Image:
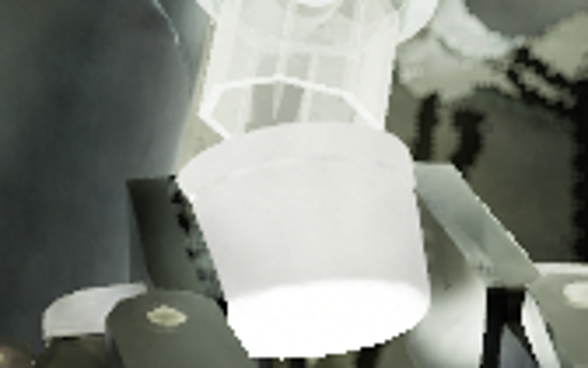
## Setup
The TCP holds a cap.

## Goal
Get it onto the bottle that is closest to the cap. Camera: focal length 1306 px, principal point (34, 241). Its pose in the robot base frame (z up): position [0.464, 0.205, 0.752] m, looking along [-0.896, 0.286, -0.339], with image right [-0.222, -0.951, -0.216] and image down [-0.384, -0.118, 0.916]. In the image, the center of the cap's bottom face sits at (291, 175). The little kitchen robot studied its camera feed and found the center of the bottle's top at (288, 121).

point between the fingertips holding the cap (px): (283, 242)
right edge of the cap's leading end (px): (408, 165)
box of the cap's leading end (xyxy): [174, 120, 409, 222]
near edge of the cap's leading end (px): (300, 121)
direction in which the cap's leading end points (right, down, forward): [-0.04, -0.92, 0.39]
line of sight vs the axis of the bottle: 63°
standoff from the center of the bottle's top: 0.87 cm
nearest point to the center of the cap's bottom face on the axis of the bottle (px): (278, 182)
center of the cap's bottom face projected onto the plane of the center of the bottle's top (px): (301, 114)
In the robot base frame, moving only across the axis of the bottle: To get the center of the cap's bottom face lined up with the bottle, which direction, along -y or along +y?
+y
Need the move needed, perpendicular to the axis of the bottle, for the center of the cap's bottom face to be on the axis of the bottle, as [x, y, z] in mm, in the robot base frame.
[-2.4, 1.7, 0.0]
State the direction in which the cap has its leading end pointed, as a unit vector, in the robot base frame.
[0.02, 0.26, -0.96]
